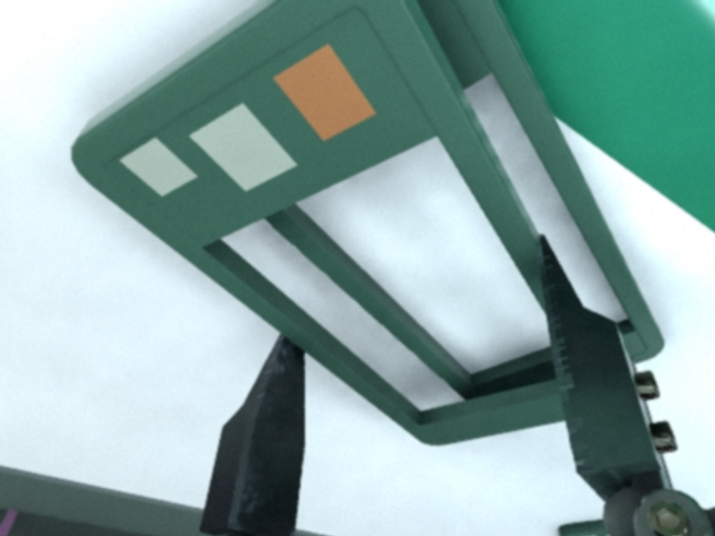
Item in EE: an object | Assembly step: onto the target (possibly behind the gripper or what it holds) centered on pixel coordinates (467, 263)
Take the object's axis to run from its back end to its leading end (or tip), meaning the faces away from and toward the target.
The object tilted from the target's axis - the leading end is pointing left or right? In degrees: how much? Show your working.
Leading end at [413, 296]
10 mm back along its center line: [413, 325]
If it were straight, that would be at [414, 323]
The difference has a component of 1.4 px left
At about 3.7 px/mm, that's 1.4 / 3.7 = 0.4 mm
Its back end leans asin(0.4 / 10) = 2° that way, so its leading end points right
Answer: Right, 2°
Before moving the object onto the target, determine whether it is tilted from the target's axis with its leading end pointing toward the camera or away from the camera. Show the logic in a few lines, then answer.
If it were straight, the object would be seen about 49° from end-on
It's seen about 51° from end-on
Its back end leans 51 - 49 = 2° away from the camera, so its leading end points toward the camera
Answer: Toward
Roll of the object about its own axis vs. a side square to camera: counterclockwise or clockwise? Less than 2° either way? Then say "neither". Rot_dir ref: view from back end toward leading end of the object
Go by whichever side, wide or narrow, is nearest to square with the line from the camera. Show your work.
Across its leading end, its midline runs from [305, 332] to [547, 250]
Square to the camera, that would run from [278, 296] to [551, 296]
So it's rolled about 29° counterclockwise
Answer: Counterclockwise
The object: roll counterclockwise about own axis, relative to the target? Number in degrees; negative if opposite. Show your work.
Across its leading end, its midline runs from [305, 332] to [547, 250]
Matched to the target, that would run from [310, 336] to [543, 244]
So it's rolled about 4° clockwise
Answer: -4
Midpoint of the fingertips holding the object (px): [404, 276]
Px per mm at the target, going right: 3.4
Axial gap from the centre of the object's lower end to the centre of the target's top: 11.8 mm
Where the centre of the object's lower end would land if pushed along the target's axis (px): [411, 266]
